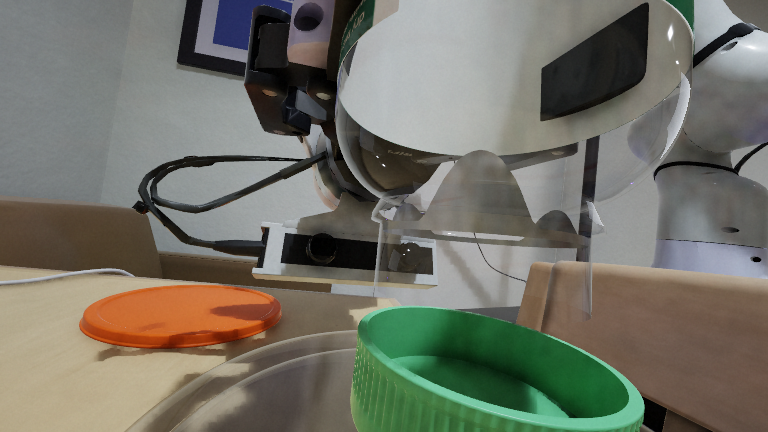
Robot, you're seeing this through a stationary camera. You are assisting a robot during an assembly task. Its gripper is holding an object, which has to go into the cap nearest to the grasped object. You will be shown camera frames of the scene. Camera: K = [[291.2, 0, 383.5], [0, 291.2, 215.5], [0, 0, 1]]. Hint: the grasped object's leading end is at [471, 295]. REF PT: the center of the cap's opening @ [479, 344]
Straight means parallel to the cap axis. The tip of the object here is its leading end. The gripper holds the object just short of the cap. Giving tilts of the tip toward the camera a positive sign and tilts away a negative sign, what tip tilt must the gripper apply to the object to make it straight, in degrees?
-3°
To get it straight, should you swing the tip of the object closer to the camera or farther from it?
farther
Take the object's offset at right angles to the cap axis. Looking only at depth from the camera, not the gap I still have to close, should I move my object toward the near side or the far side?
Toward the near side.
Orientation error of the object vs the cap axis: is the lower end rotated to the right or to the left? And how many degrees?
3° right
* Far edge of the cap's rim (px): [481, 315]
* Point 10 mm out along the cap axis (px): [484, 302]
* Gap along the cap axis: 10 mm
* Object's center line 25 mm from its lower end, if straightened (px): [482, 199]
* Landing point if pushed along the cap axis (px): [466, 336]
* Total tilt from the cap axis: 5°
